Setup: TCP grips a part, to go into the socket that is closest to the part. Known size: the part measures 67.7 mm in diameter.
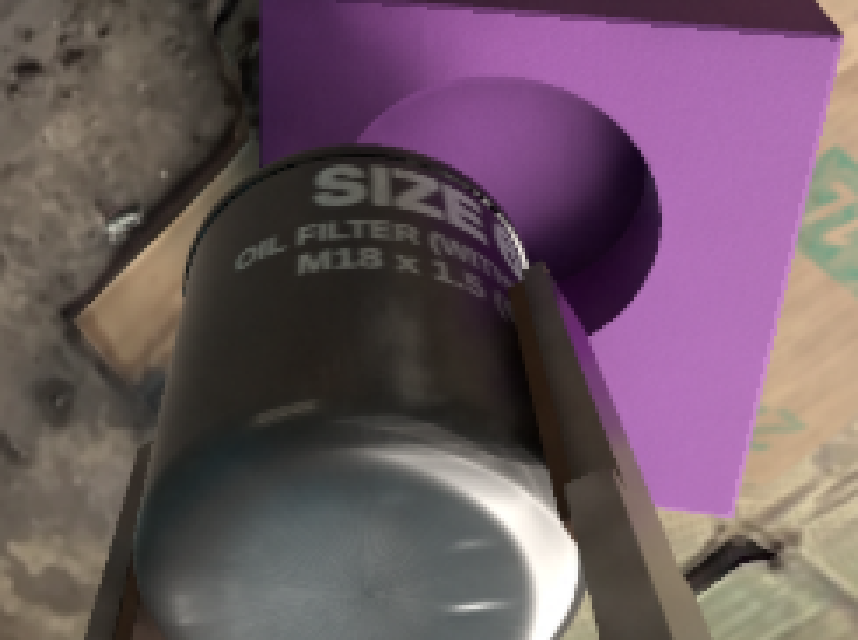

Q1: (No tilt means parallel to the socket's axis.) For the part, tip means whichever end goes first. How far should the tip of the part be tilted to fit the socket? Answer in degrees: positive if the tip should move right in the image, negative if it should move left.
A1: +8.6°
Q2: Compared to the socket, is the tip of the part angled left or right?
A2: Left.
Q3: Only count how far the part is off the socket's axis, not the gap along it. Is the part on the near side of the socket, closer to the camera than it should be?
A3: No
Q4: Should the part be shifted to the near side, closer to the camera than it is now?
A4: Yes
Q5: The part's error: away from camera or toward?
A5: Away from the camera.
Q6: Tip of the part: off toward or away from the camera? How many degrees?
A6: Toward, 2.6°
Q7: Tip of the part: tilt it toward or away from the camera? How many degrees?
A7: Away, 2.6°
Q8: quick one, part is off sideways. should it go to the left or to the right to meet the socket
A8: to the right
